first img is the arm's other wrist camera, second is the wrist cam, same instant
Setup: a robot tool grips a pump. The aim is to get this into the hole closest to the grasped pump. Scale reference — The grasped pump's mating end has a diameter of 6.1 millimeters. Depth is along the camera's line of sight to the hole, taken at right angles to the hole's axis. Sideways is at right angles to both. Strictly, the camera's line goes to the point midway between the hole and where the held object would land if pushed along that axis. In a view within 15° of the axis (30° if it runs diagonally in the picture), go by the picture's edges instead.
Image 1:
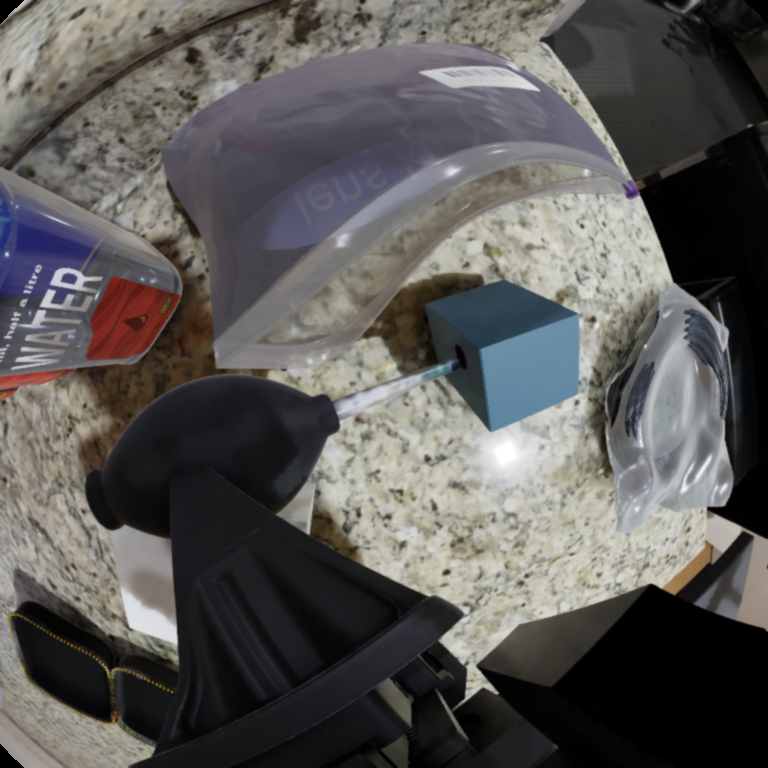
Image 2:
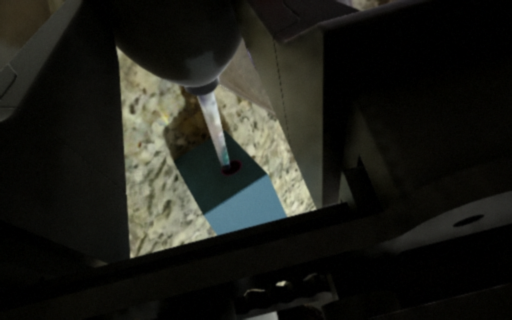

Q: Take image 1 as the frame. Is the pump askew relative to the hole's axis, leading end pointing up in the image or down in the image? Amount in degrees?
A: Up, 2°
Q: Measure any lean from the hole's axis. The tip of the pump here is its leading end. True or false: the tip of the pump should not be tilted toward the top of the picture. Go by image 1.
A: True
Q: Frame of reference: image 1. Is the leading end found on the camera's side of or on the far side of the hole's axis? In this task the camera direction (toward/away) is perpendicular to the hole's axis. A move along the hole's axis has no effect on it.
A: Far side
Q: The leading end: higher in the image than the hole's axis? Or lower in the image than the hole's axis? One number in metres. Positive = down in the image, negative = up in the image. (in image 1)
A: 0.002
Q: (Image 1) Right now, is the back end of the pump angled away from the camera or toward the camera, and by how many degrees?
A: Toward the camera, 15 degrees
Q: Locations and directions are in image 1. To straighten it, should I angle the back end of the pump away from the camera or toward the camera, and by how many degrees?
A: Away from the camera, 15 degrees
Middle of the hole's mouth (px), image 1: [460, 357]
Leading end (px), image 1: [459, 362]
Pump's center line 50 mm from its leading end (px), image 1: [345, 407]
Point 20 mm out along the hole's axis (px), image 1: [414, 373]
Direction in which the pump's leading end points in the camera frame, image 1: [0.88, -0.34, 0.32]
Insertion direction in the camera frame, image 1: [0.94, -0.34, 0.07]
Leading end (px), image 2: [226, 168]
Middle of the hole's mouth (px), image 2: [231, 167]
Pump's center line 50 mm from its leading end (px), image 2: [204, 95]
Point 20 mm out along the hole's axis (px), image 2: [216, 139]
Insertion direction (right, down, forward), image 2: [0.33, 0.72, 0.61]
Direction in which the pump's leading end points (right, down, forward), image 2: [0.12, 0.64, 0.75]
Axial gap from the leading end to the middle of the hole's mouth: 0.001 m
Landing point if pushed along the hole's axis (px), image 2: [227, 169]
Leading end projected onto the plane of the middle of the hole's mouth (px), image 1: [461, 361]
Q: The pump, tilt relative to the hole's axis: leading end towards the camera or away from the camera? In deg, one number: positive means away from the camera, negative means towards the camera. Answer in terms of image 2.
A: 13
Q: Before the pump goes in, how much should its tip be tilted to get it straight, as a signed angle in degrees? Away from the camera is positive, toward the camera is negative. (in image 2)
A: -13°
